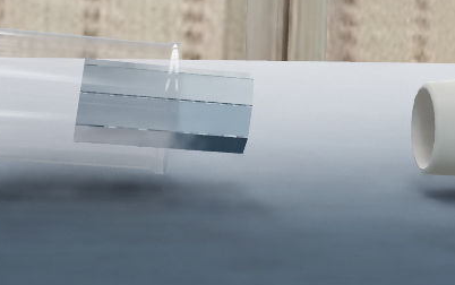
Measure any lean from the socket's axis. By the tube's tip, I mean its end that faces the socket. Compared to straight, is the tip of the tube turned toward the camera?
Yes
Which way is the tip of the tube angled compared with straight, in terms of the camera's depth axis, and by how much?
Toward the camera, 3°
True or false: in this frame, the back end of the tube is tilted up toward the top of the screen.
True
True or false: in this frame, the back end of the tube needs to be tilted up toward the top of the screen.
False
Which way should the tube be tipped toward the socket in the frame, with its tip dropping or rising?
rising
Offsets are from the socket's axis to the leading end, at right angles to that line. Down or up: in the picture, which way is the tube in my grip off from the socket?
up
